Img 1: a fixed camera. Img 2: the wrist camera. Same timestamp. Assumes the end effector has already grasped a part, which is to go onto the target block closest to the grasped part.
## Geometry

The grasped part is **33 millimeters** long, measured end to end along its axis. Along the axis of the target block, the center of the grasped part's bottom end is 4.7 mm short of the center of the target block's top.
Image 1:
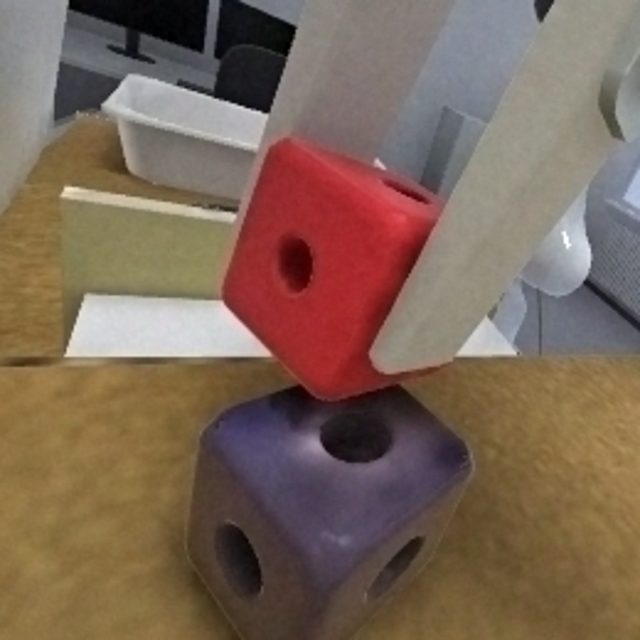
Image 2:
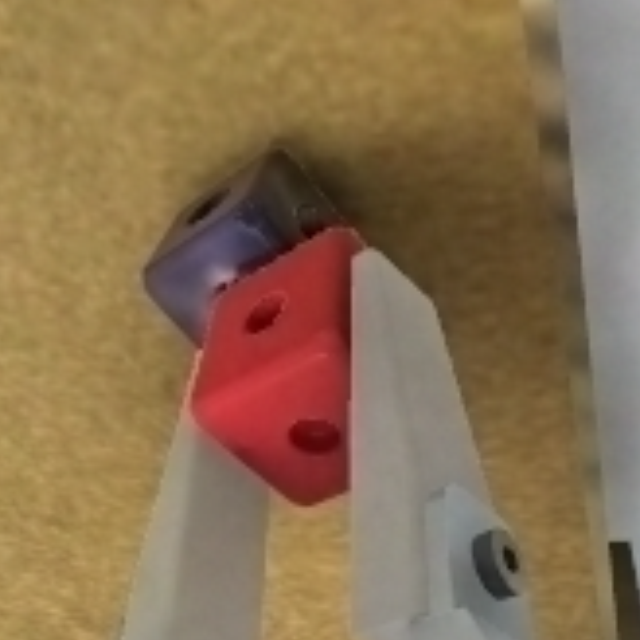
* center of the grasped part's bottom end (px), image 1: [341, 341]
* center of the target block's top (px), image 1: [358, 433]
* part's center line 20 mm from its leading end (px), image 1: [379, 254]
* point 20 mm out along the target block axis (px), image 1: [390, 340]
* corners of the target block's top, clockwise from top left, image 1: [201, 411], [373, 356], [483, 452], [332, 568]
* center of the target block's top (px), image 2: [237, 306]
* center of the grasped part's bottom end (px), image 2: [327, 309]
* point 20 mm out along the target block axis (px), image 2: [212, 364]
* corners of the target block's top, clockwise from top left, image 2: [132, 284], [245, 209], [345, 328], [230, 389]
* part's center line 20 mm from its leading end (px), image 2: [320, 381]
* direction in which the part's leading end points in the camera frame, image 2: [0.11, -0.66, 0.75]
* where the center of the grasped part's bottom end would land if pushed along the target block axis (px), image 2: [331, 296]
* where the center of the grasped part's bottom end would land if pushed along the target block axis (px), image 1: [336, 359]
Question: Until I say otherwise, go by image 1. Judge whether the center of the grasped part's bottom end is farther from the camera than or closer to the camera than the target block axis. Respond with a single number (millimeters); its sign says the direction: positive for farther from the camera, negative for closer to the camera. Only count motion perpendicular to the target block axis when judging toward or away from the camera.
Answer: 19.0
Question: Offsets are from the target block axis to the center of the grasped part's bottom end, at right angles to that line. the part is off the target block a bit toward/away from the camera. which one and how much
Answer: away, 19.0 mm
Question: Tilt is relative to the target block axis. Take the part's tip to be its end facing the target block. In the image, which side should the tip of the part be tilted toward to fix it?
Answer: Right
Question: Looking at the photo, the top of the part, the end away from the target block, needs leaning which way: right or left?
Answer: left
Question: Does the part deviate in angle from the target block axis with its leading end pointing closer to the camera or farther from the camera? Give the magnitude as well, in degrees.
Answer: 6° closer
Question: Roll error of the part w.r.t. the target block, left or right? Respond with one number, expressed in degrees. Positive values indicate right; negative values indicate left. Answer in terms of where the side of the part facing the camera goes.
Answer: -1
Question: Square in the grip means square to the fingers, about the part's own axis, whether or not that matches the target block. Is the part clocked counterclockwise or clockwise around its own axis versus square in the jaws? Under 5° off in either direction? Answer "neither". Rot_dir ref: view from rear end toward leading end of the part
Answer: neither
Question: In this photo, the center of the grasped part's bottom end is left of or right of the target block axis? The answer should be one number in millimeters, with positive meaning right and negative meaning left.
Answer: -7.7
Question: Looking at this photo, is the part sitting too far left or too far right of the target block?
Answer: It's sitting too far left.
